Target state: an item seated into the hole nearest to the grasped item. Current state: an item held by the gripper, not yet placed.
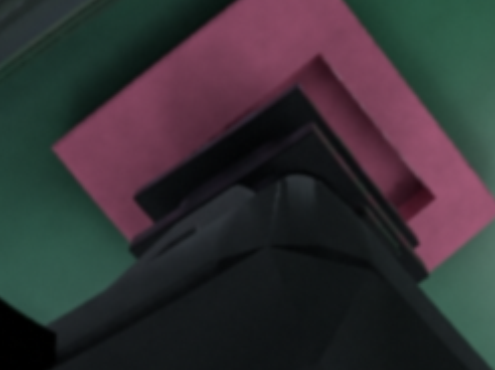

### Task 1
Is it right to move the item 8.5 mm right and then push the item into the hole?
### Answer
Not yet. Swing the item's rear end 6° right and 9° toward the camera, pivoting on its leading end. Then make that move, and guide it straight in.
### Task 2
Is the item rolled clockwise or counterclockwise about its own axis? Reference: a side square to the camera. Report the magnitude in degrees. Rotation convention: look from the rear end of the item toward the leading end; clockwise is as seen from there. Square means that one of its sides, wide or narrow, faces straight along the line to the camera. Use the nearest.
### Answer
34° counterclockwise
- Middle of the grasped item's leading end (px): (278, 217)
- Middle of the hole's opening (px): (308, 185)
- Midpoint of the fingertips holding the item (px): (278, 281)
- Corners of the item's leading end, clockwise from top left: (134, 190), (297, 81), (417, 236), (263, 329)
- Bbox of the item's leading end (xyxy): [134, 81, 417, 329]
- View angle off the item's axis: 29°
